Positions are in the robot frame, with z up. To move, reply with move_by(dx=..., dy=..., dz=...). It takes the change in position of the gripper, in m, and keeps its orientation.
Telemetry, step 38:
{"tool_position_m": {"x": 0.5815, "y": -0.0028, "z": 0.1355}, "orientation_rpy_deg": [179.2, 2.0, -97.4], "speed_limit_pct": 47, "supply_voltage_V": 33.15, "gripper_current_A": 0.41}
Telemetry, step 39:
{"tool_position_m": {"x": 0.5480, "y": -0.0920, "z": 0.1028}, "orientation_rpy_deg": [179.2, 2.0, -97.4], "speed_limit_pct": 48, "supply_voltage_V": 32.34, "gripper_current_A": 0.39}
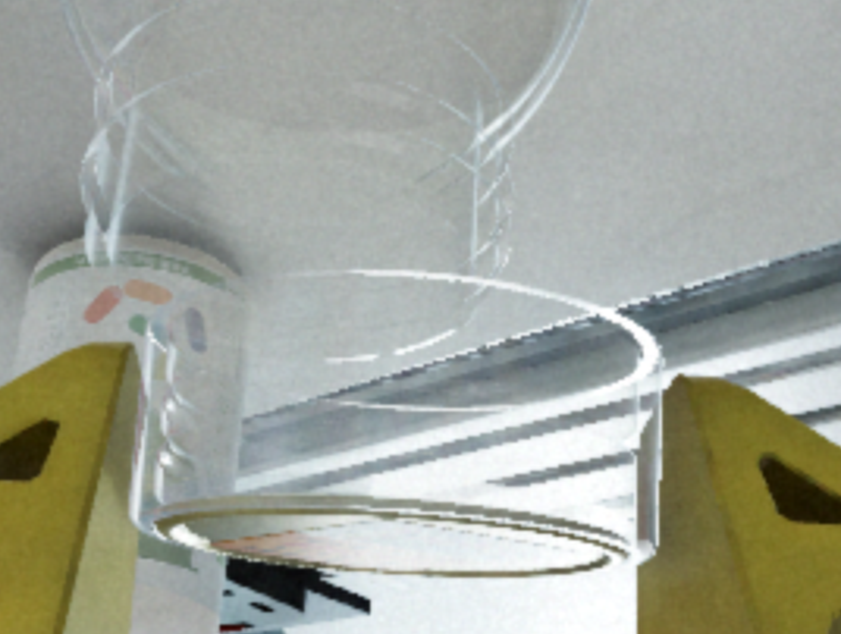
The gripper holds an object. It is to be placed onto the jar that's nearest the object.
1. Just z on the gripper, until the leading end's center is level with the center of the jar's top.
move_by(dx=0.0000, dy=0.0000, dz=-0.0079)
